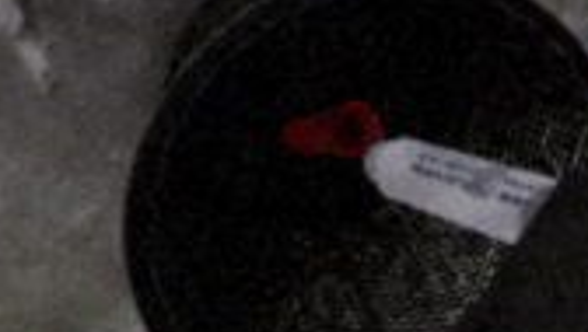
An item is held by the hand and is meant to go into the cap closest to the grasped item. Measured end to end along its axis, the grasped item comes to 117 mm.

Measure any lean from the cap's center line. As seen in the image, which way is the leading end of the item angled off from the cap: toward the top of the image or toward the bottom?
top
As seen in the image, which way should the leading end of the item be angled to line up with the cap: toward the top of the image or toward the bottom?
bottom
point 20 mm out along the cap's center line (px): [401, 122]
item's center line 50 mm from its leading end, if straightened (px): [503, 143]
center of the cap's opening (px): [357, 128]
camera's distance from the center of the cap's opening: 18.0 cm
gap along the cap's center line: 10.5 mm
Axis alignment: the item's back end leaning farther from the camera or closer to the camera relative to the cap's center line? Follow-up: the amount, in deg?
farther, 1.4 degrees
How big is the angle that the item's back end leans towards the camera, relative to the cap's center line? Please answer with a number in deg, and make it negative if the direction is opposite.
-1.4
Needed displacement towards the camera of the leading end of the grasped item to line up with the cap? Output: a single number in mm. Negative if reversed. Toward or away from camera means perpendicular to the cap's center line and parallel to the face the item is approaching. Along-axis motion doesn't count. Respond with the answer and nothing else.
-5.6
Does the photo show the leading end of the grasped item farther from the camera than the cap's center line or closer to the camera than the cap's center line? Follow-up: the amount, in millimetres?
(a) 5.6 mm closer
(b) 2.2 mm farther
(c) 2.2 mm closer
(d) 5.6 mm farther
a
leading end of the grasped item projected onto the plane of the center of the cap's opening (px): [340, 157]
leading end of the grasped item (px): [362, 155]
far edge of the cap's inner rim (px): [378, 126]
